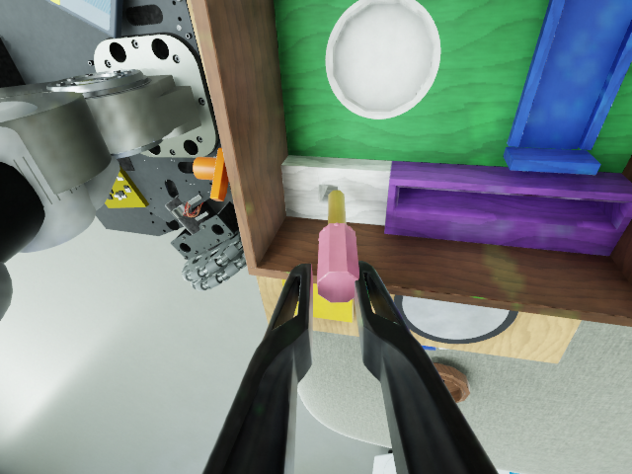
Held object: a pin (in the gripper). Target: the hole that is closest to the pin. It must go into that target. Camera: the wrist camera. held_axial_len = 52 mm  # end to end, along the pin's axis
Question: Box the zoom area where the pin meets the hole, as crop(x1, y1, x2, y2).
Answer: crop(280, 130, 380, 230)
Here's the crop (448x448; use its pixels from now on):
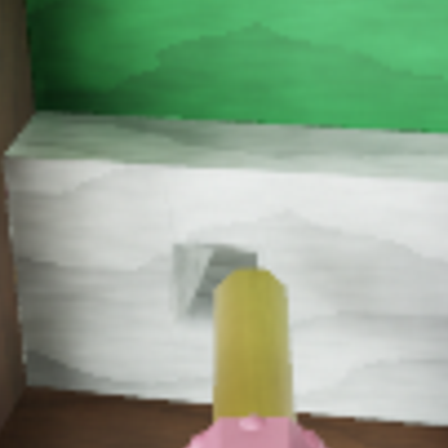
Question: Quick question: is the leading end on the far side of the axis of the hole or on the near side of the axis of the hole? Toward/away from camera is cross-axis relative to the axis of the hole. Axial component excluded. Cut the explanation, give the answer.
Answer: near side
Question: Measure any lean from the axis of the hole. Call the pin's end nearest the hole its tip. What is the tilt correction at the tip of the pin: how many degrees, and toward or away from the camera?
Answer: 5° toward the camera
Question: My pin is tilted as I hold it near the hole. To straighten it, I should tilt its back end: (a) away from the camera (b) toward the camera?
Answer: a
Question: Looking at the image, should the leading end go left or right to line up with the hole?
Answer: left
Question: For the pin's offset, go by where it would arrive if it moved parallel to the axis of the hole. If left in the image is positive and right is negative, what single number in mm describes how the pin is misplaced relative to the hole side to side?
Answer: -2 mm
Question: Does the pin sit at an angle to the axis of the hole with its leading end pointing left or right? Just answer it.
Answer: left
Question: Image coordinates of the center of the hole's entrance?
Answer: (219,288)
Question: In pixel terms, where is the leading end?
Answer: (250,284)
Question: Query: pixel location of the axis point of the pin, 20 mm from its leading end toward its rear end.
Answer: (254,409)
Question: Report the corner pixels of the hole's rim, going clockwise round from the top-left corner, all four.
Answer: (174,245), (262,251), (263,331), (177,323)
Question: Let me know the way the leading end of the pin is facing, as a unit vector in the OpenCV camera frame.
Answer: [0.04, -0.58, 0.82]
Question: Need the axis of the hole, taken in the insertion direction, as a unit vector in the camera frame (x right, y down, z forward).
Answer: [0.23, -0.58, 0.78]
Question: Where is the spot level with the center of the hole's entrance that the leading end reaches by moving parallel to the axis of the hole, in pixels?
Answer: (268,238)
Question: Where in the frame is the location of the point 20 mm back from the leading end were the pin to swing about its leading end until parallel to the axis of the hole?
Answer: (201,410)
